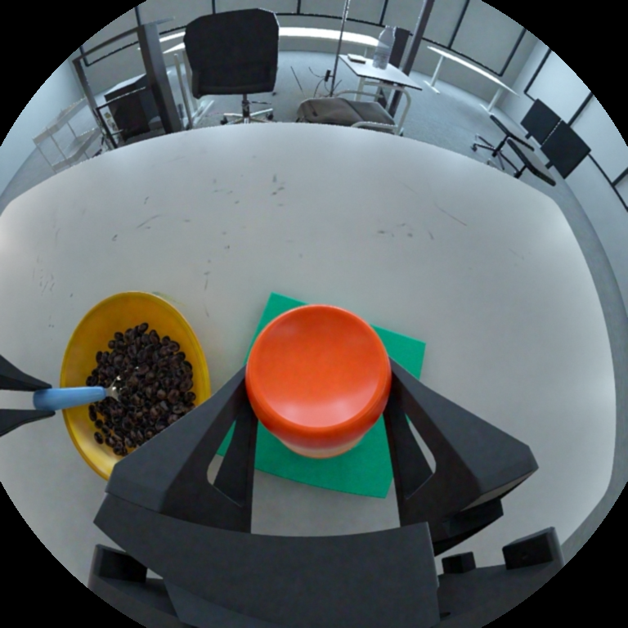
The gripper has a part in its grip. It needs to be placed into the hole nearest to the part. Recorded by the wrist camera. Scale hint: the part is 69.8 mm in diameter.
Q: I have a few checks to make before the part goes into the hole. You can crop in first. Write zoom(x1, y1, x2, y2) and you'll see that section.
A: zoom(220, 290, 430, 500)
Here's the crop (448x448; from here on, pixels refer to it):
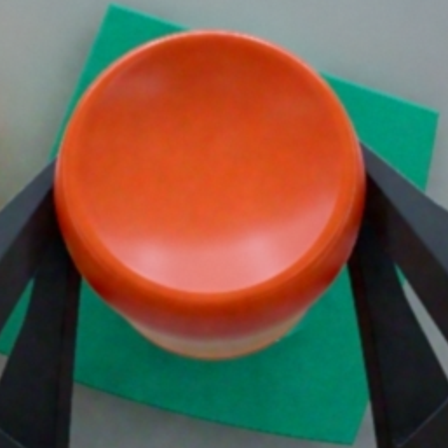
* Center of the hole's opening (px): [247, 245]
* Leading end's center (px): [213, 248]
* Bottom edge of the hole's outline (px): [248, 347]
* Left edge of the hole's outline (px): [141, 245]
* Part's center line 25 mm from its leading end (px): [212, 233]
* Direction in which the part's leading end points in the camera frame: [0.03, 0.52, 0.85]
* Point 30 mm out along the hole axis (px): [267, 249]
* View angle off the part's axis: 10 degrees

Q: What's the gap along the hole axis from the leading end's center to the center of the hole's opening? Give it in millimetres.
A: Unclear when looking along the axis: probably 4 to 23 mm. A look from the side would settle it.
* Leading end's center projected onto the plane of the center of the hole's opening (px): [210, 247]

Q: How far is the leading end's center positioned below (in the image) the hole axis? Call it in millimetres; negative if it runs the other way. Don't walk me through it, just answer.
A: 0.5

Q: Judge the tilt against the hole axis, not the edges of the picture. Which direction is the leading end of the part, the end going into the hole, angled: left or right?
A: right

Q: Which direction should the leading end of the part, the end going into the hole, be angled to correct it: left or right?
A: left

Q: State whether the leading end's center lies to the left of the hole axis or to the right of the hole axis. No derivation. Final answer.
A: Left

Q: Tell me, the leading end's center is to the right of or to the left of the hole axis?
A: Left

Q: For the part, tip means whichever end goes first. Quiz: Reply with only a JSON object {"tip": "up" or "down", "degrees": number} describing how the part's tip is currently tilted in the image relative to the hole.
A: {"tip": "down", "degrees": 12}
